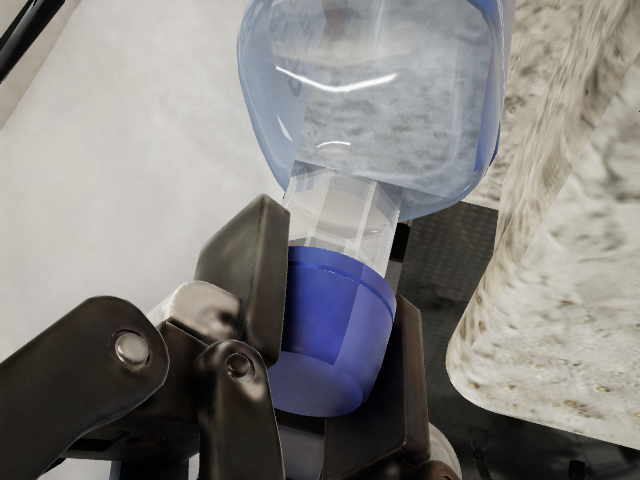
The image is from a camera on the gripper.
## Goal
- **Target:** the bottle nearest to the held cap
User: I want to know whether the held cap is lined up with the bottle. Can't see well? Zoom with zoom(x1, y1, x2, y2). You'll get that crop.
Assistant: zoom(190, 220, 450, 480)
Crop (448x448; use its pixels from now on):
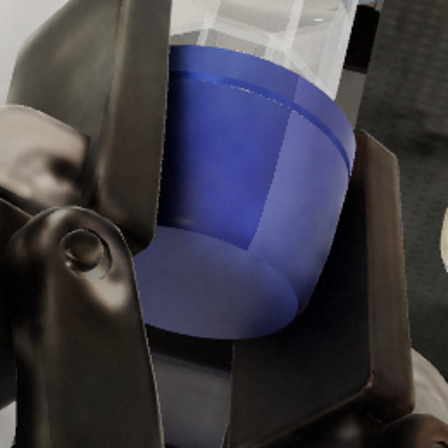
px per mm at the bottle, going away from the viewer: 4.4
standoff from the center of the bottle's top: 5 mm
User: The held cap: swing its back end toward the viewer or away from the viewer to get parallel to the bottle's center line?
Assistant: away
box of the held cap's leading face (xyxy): [94, 37, 357, 194]
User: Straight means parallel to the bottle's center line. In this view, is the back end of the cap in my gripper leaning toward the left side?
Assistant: No
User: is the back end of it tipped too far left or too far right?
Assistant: right
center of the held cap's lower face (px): (223, 122)
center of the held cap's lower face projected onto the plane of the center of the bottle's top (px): (233, 89)
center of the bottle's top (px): (228, 87)
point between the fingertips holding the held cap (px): (210, 100)
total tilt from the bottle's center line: 3°
